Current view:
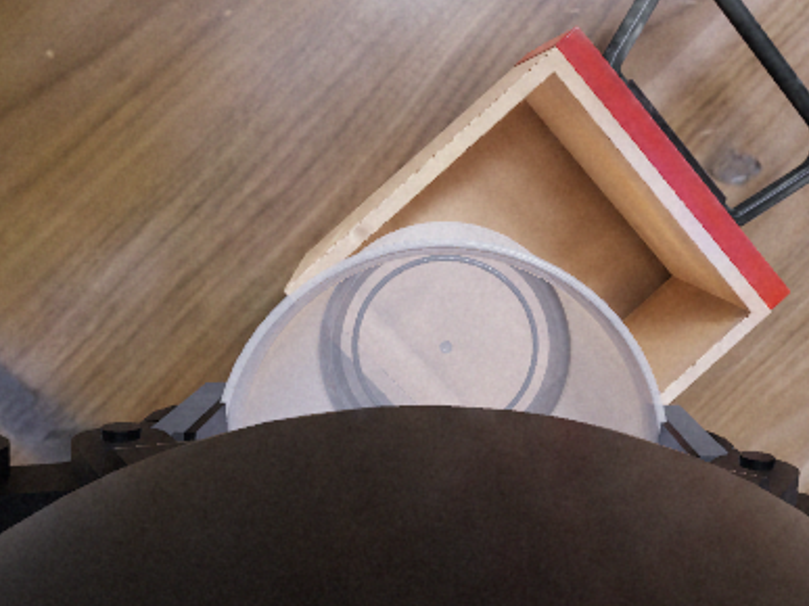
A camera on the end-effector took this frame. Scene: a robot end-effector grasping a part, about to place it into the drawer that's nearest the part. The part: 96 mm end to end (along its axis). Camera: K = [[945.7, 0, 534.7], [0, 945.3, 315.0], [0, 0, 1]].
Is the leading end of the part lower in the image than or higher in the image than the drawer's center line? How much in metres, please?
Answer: 0.003 m lower
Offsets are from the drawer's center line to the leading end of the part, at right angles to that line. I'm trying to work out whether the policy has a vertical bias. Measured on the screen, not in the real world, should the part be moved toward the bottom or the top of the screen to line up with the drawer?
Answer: Top
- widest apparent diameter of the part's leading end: 226 px
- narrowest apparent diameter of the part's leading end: 219 px
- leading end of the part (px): [446, 346]
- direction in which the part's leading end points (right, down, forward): [-0.09, -0.17, 0.98]
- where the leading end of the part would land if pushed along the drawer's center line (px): [435, 313]
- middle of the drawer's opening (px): [539, 302]
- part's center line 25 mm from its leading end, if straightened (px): [453, 369]
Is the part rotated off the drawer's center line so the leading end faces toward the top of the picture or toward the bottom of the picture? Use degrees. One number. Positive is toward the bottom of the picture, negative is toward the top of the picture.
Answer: 1
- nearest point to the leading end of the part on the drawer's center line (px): [568, 332]
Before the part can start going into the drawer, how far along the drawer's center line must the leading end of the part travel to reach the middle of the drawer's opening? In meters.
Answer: Hard to tell from nearly end-on: probably 0.028 to 0.060 m. A look from the side would help.
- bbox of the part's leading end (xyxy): [331, 234, 557, 454]
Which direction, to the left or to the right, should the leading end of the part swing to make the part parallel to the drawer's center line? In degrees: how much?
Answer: 4 degrees left
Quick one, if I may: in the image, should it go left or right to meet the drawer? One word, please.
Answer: right
